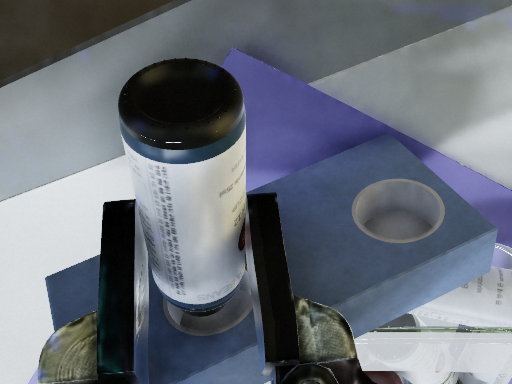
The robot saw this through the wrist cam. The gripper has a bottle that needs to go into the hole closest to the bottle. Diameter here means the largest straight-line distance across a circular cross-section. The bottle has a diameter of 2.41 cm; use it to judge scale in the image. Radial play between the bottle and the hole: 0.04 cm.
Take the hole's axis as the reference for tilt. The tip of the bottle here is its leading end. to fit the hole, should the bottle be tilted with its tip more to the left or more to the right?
right
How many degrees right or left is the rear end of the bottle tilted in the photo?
8° right.
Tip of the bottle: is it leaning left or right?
Left.
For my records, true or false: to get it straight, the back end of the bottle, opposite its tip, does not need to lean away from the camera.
False
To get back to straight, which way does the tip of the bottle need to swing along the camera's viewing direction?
Toward the camera
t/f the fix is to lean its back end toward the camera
false
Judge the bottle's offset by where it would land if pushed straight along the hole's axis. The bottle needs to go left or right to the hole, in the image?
Right
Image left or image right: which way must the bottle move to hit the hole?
Image right
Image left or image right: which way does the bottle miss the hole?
Image left
